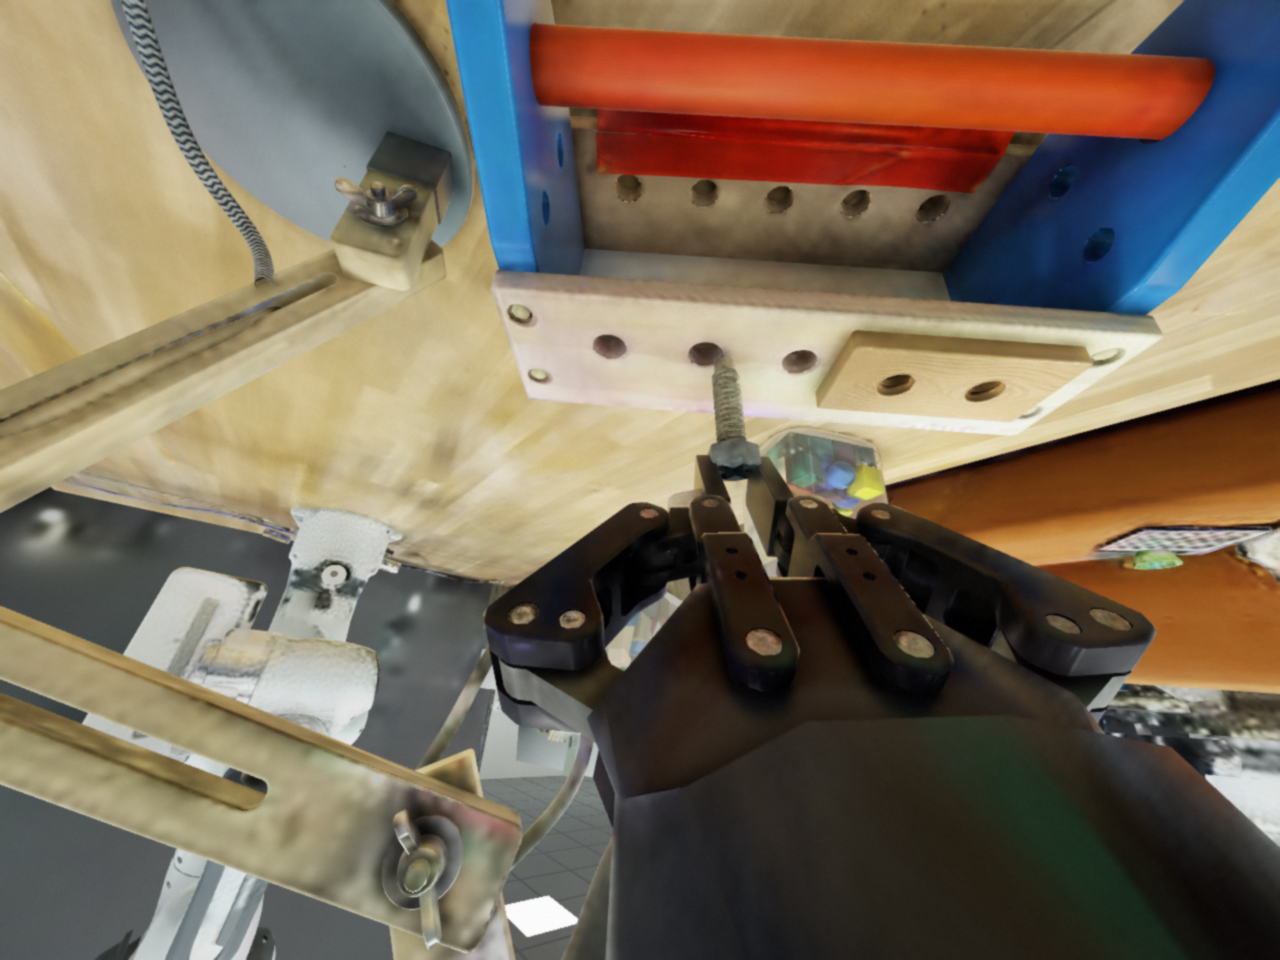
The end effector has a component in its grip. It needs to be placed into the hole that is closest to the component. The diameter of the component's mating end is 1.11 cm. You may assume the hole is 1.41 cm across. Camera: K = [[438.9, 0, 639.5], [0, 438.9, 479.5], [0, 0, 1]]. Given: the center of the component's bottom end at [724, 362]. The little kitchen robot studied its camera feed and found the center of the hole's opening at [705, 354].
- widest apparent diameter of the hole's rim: 34 px
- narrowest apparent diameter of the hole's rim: 23 px
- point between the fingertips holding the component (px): [730, 479]
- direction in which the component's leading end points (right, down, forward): [0.00, -0.92, 0.40]
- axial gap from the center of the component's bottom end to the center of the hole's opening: 2.8 mm
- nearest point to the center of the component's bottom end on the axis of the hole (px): [704, 359]
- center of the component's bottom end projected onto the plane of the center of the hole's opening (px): [724, 357]
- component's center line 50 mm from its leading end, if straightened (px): [724, 467]
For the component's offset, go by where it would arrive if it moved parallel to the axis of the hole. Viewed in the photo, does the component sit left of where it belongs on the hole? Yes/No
No
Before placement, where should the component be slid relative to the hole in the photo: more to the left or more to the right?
It should be slid more to the left.
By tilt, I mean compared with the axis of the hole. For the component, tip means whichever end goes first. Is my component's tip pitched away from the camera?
No.
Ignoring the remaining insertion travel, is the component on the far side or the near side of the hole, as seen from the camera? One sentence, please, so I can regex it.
It is on the far side.
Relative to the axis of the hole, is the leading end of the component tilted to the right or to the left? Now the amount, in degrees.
left, 4 degrees
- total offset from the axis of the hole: 8.2 mm
